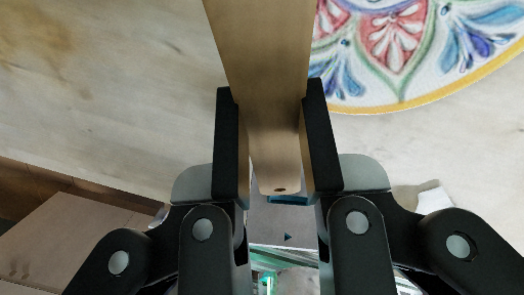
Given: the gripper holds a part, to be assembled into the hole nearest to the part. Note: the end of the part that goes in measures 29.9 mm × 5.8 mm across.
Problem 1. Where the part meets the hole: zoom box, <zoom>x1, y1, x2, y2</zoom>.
<zoom>230, 90, 360, 220</zoom>
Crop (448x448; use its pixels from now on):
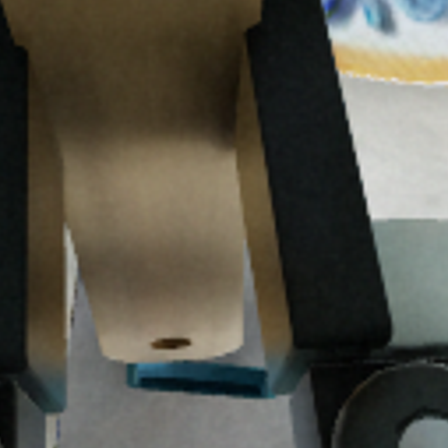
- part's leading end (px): (171, 349)
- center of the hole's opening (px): (201, 378)
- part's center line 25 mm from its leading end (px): (169, 312)
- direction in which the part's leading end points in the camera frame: [0.09, 0.46, 0.88]
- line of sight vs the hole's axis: 14°
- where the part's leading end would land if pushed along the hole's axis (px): (171, 359)

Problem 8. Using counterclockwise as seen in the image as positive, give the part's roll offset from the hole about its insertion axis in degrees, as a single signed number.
8

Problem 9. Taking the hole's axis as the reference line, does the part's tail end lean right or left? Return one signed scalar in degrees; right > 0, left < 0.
-1

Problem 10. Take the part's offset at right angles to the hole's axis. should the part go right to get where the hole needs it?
yes

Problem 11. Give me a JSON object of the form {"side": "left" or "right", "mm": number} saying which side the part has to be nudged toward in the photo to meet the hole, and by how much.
{"side": "right", "mm": 6.6}

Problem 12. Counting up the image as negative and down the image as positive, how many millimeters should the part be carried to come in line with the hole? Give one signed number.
+4.6 mm

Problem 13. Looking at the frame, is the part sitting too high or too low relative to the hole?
Too high
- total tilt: 1°
